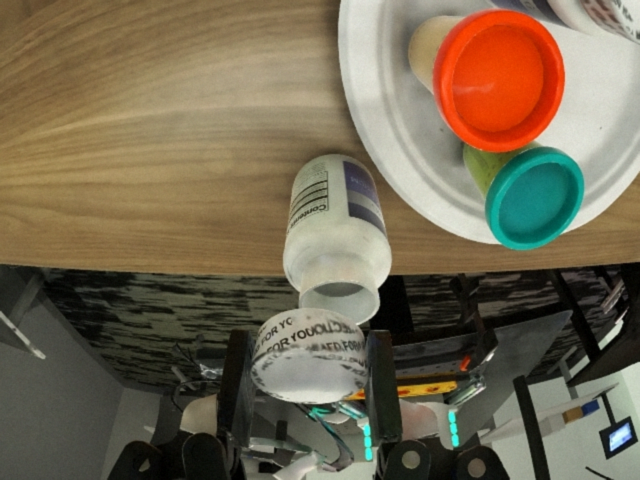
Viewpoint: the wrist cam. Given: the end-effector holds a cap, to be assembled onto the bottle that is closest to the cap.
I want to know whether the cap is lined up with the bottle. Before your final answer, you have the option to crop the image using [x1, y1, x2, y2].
[230, 240, 450, 460]
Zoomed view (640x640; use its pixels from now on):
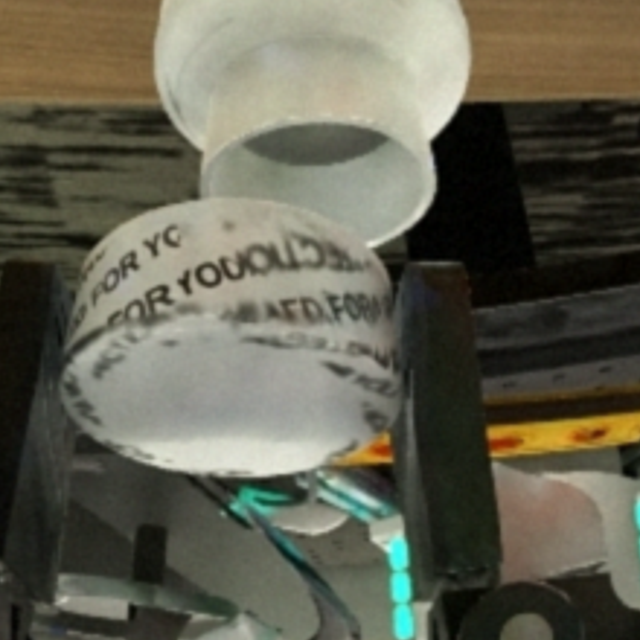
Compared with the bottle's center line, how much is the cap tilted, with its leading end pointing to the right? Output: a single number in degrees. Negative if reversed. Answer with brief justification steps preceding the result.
Leading end at [235, 290]
10 mm back along its center line: [232, 358]
If it were straight, that would be at [233, 362]
The difference has a component of 1.0 px to the left
At about 8.52 px/mm, that's 1.0 / 8.52 = 0.1 mm
Its rear end leans asin(0.1 / 10) = 1° that way, so its leading end points to the right
Final answer: 1
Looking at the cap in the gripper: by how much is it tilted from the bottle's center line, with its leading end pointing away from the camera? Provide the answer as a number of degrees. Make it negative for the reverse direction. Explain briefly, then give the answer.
Leading end at [235, 290]
10 mm back along its center line: [232, 358]
If it were straight, that would be at [233, 362]
The difference has a component of 3.3 px nearer to the camera
At about 3.65 px/mm, that's 3.3 / 3.65 = 0.9 mm
Its rear end leans asin(0.9 / 10) = 5° that way, so its leading end points further from the camera
Final answer: 5
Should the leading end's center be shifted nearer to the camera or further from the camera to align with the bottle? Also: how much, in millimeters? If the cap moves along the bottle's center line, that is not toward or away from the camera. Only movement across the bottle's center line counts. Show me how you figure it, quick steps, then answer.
Leading end at [235, 290], bottle at [317, 193]
Gap along the axis ≈ 12.3 mm
Pushed straight on, it lands at [237, 210]
Its miss has a component of 16.2 px further from the camera
Scale that way ≈ 4.44 px/mm
Offset = 16.2 / 4.44 = 3.6 mm
Final answer: 3.6 mm nearer
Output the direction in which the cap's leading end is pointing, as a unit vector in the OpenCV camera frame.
[0.02, -0.59, 0.80]
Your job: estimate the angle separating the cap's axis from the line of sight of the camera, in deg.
55
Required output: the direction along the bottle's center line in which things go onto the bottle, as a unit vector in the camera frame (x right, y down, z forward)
[0.01, -0.66, 0.75]
